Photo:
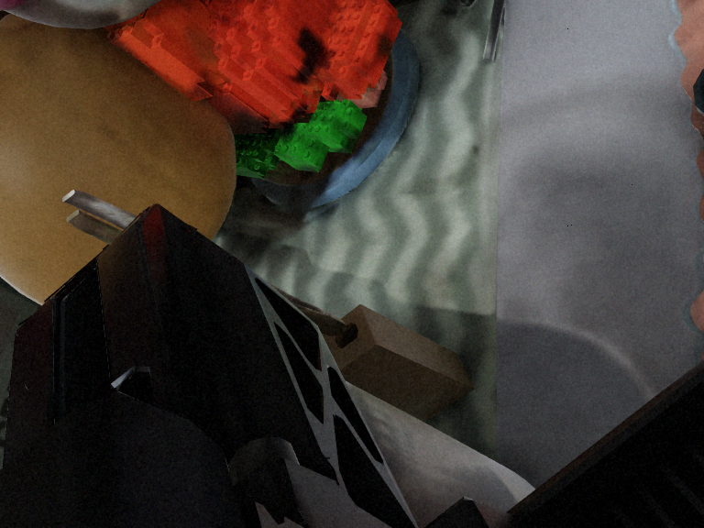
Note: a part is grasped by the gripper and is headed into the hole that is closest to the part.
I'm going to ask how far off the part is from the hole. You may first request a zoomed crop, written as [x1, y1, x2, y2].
[260, 270, 380, 390]
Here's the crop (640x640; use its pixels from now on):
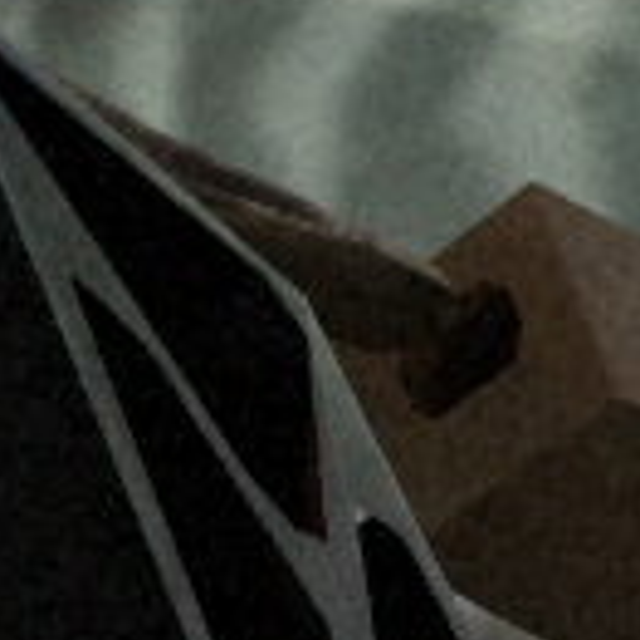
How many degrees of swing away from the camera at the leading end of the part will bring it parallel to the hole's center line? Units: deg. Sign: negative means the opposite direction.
-12
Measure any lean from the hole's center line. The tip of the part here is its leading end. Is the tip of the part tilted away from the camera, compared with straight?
Yes
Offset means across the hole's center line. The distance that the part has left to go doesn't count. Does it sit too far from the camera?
Yes.
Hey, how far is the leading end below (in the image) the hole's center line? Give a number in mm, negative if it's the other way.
-0.5
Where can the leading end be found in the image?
(430, 324)
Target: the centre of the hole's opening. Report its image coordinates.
(459, 348)
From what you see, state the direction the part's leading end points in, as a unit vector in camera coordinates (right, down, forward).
[0.44, 0.30, 0.85]
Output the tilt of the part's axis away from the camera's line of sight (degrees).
30
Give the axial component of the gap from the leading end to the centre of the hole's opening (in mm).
0.4
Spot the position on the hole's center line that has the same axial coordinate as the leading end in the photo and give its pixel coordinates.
(454, 346)
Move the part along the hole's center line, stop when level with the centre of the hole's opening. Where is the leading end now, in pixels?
(435, 327)
